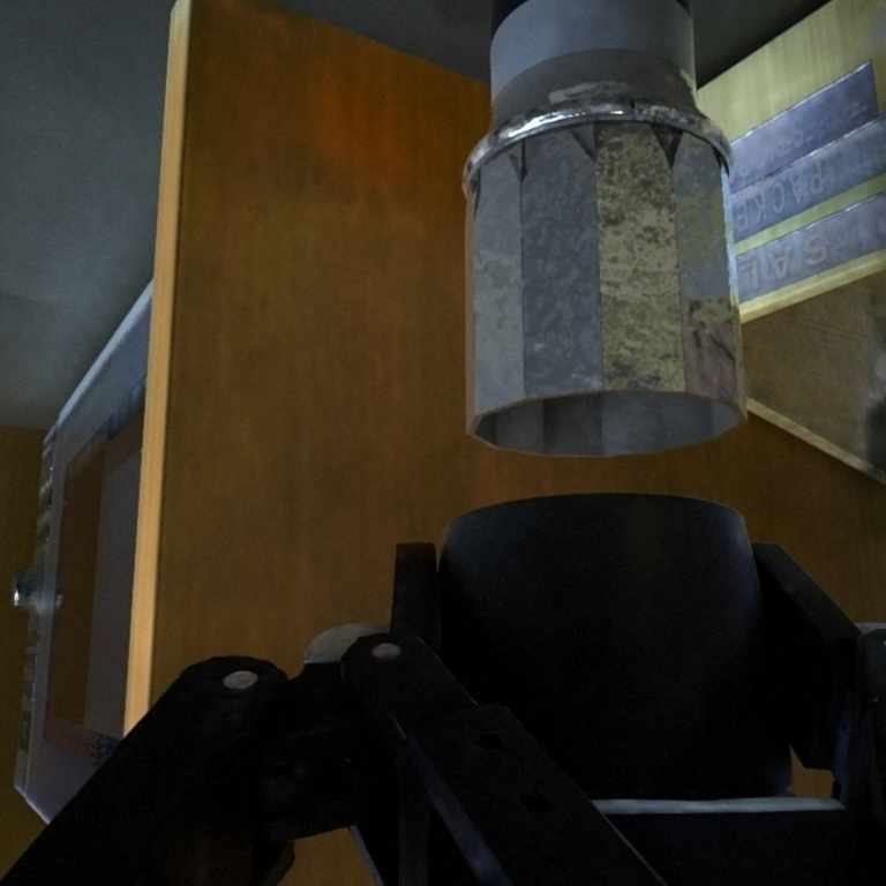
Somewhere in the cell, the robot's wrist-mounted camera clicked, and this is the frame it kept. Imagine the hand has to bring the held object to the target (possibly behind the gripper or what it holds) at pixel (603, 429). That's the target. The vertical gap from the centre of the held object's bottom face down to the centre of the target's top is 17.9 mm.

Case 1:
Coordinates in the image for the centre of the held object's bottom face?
(590, 524)

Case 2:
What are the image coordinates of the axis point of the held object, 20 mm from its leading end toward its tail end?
(596, 642)

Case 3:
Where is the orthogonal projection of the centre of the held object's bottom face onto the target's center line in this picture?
(608, 527)

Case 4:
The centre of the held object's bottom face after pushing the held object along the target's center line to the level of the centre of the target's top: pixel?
(585, 425)

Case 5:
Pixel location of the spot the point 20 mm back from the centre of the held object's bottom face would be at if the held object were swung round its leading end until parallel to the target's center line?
(595, 642)

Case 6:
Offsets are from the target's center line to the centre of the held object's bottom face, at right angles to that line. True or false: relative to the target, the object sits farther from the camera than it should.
False

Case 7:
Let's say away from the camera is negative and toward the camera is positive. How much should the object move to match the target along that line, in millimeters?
-4 mm

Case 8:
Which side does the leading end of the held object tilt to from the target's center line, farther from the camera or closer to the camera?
Farther

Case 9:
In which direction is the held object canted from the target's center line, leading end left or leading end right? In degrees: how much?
1 degree left

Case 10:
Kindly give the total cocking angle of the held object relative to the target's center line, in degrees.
3
